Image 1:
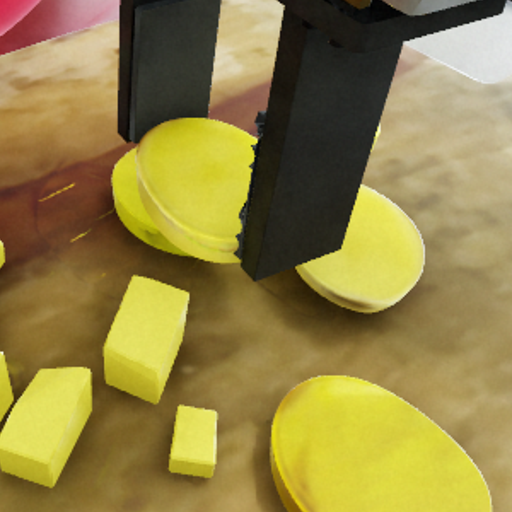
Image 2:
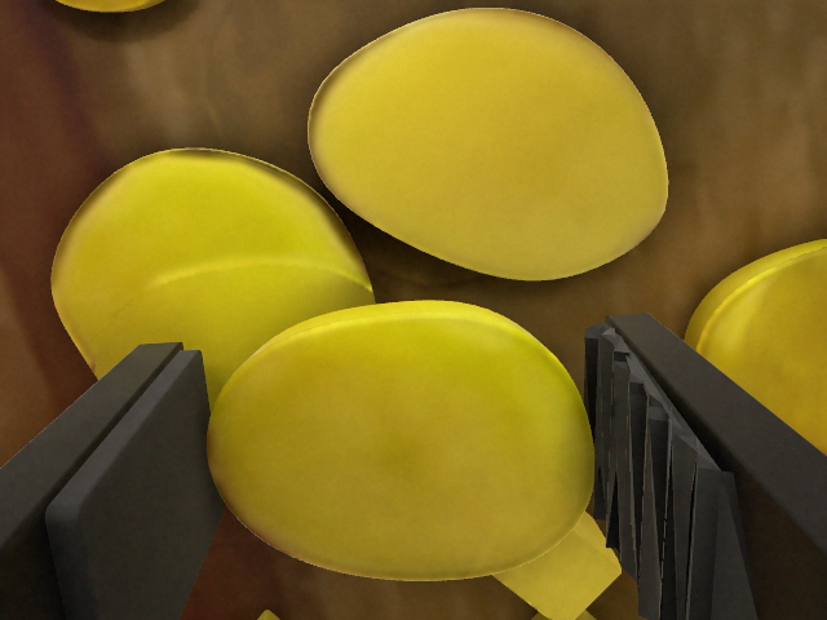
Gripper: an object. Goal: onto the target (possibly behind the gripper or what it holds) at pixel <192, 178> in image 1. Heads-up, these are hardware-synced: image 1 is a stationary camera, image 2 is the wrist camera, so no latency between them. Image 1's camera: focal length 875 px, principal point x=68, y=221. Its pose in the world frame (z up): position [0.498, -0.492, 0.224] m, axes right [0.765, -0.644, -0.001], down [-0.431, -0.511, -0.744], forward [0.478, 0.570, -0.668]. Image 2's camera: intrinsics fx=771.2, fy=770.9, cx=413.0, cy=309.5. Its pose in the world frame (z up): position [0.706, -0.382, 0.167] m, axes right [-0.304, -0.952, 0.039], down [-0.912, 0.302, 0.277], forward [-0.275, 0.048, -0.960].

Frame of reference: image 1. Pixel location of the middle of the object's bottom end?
x=209, y=199
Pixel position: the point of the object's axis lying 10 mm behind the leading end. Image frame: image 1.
x=213, y=173
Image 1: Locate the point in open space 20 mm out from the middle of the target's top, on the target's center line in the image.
x=197, y=130
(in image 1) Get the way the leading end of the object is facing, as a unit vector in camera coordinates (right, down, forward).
[0.01, 0.75, 0.66]
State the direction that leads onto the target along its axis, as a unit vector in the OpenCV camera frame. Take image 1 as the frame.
[0.00, 0.74, 0.67]
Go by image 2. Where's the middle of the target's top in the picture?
x=218, y=311
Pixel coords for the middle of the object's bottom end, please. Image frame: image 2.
x=401, y=425
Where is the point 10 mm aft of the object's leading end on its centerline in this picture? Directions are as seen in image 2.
x=402, y=454
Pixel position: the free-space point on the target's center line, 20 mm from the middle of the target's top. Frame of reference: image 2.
x=191, y=348
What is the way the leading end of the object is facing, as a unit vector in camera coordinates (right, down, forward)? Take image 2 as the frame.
[-0.03, -0.28, 0.96]
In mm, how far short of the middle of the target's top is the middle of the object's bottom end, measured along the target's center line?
20 mm
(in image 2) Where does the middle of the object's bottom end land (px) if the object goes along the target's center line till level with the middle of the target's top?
x=399, y=379
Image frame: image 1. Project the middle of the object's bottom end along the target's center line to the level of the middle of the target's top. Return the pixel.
x=203, y=248
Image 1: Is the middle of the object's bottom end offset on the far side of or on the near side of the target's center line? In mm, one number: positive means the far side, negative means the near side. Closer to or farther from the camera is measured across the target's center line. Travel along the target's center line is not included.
-34
